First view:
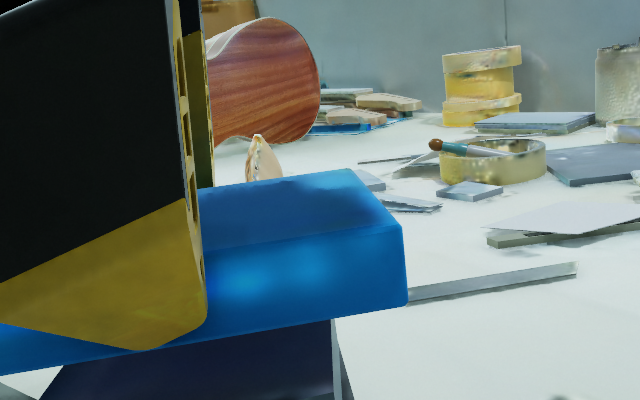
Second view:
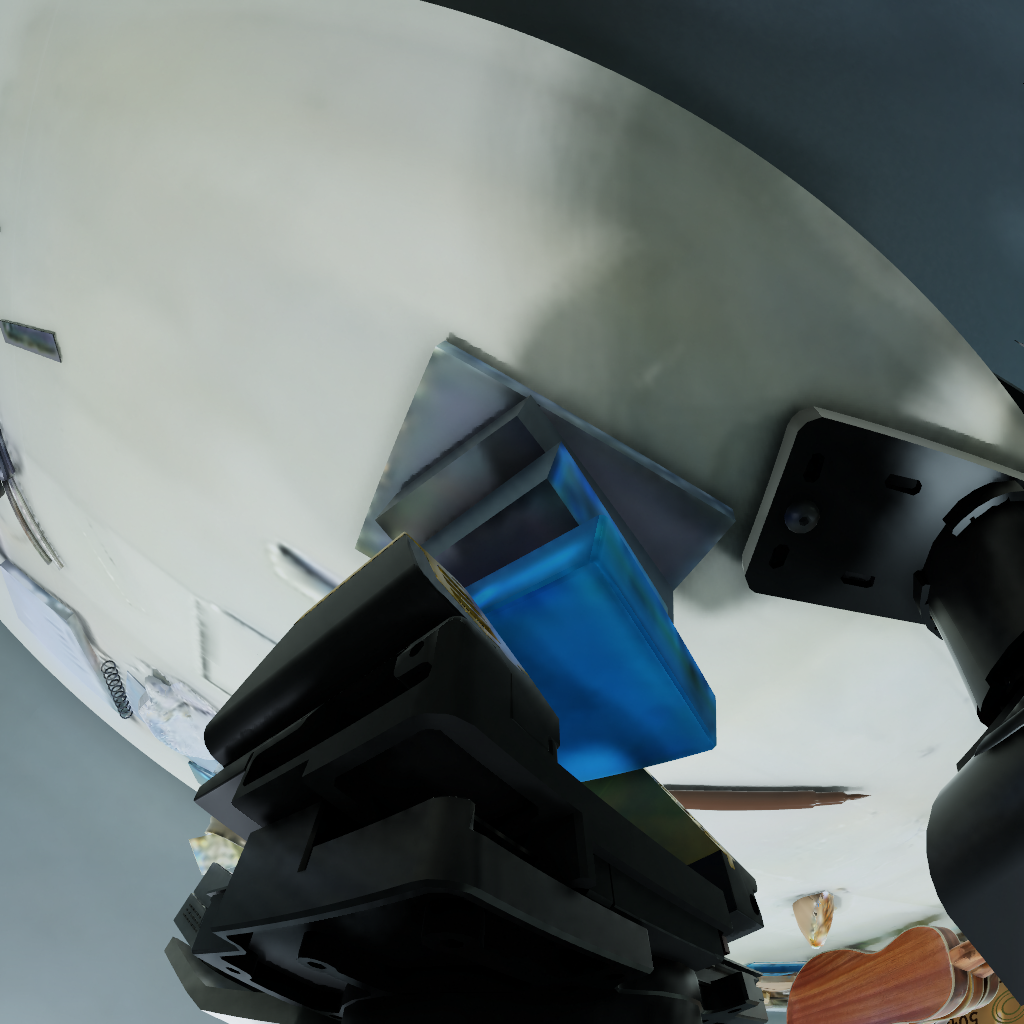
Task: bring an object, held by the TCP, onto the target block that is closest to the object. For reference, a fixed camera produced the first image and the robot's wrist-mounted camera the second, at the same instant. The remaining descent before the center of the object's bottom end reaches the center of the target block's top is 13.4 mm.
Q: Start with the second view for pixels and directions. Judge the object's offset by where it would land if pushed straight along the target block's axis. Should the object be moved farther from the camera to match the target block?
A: No

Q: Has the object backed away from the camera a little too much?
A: Yes

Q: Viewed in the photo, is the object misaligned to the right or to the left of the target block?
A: Right

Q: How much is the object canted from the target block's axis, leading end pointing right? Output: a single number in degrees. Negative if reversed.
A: 1
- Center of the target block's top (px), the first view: (199, 349)
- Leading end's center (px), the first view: (191, 289)
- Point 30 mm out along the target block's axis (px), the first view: (177, 234)
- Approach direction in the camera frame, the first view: [0.13, 0.96, 0.23]
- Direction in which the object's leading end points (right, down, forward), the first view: [0.12, 0.96, 0.24]
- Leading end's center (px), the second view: (525, 671)
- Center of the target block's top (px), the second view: (518, 624)
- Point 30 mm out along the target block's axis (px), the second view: (493, 699)
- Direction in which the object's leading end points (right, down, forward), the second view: [0.25, -0.50, 0.83]
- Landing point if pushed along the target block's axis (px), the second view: (534, 640)
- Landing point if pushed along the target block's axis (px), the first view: (200, 337)

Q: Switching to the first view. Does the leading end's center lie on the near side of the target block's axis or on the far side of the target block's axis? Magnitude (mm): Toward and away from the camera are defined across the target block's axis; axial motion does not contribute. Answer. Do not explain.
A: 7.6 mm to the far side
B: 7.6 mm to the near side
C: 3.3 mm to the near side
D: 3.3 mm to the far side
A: A

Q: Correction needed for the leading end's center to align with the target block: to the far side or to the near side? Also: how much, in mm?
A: Near side, 7.6 mm
